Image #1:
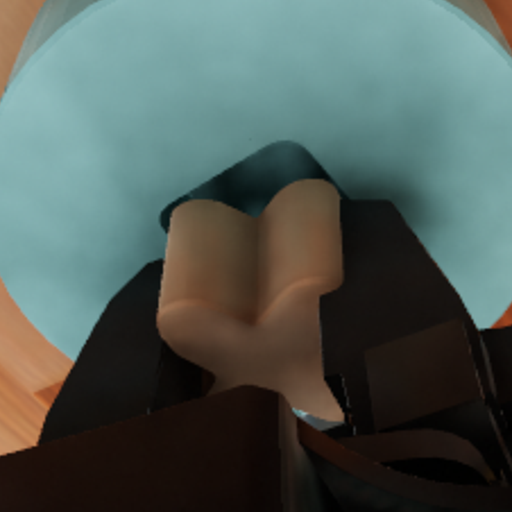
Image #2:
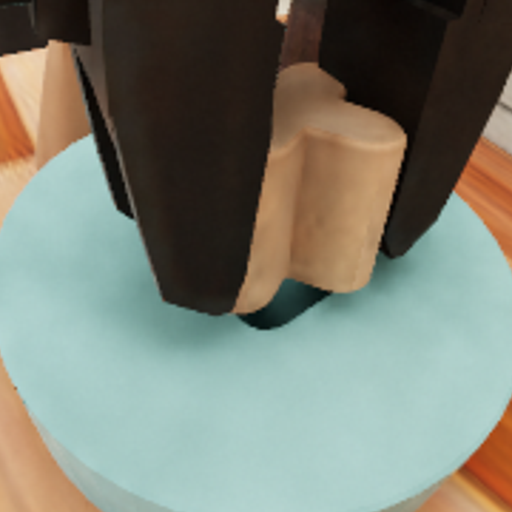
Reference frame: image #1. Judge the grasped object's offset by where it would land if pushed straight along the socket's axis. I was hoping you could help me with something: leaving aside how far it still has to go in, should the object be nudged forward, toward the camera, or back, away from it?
forward
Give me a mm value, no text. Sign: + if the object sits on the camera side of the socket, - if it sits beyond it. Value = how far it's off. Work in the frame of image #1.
-3
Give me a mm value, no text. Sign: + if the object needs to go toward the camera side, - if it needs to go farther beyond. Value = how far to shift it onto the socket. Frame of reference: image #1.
3
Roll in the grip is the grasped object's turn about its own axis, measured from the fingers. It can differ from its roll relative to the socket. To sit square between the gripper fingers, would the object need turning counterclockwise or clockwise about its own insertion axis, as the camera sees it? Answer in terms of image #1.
Counterclockwise
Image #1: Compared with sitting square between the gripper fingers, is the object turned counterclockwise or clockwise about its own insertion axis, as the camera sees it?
Clockwise
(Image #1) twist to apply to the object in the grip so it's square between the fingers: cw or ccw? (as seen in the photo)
ccw
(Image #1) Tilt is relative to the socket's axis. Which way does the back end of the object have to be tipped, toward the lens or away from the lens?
Away from the lens
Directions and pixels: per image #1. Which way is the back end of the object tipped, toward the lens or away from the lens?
Toward the lens
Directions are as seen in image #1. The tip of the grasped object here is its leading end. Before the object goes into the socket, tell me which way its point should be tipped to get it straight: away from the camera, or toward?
Toward
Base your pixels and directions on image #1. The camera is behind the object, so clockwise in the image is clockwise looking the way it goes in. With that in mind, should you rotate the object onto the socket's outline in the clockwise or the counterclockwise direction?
Rotate it in the counterclockwise direction.
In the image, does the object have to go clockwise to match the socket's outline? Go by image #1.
No.
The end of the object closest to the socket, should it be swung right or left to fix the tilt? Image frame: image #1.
It should be swung left.
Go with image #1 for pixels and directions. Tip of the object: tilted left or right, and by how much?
Right by 2°
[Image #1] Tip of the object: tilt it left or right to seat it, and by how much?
Left by 2°
